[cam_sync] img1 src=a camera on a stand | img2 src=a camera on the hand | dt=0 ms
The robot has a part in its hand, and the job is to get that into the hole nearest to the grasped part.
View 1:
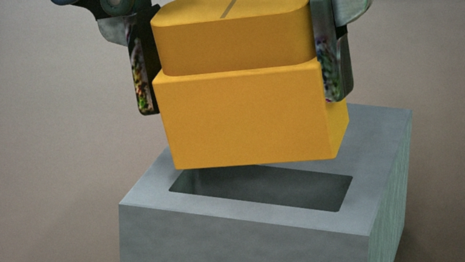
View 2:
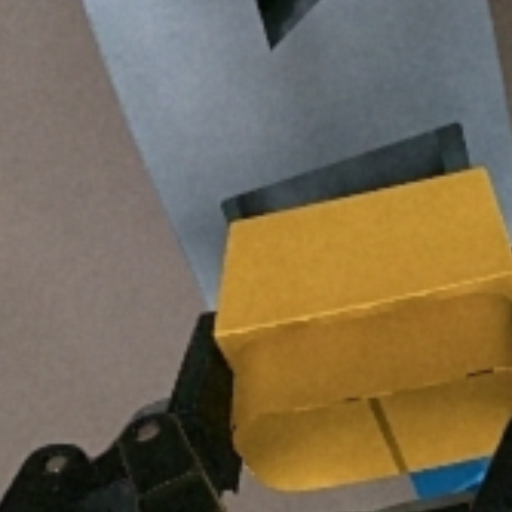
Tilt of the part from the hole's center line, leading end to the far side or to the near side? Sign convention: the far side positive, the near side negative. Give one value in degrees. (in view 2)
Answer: -6
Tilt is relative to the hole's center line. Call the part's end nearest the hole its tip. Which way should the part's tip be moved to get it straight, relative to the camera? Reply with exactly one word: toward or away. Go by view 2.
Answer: away
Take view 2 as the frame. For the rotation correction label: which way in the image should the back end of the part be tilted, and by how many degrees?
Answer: Right, 12°
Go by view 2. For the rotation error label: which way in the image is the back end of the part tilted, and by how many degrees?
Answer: Left, 12°
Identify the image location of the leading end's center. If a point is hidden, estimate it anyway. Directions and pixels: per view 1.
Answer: [263, 144]
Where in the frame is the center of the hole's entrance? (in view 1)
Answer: [262, 183]
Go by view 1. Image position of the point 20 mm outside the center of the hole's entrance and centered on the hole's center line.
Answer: [263, 134]
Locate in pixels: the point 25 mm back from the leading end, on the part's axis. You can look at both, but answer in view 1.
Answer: [249, 85]
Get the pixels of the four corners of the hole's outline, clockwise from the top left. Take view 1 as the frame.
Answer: [193, 157], [353, 176], [338, 212], [167, 191]
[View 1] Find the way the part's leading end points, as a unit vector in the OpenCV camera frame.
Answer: [0.21, 0.89, 0.42]
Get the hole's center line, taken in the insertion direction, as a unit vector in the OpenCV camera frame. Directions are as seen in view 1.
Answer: [-0.01, 0.93, 0.37]
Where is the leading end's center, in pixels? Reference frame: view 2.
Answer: [370, 245]
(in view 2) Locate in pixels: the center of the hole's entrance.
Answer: [358, 216]
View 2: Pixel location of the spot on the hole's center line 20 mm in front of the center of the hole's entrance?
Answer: [375, 255]
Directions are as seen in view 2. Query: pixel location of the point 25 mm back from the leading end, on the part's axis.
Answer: [377, 319]
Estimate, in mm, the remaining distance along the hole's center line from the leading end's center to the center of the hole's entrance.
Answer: 15.8 mm
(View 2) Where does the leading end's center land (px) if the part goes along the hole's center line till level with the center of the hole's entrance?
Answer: [357, 215]
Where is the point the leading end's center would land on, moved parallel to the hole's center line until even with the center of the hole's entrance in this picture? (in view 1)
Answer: [262, 183]
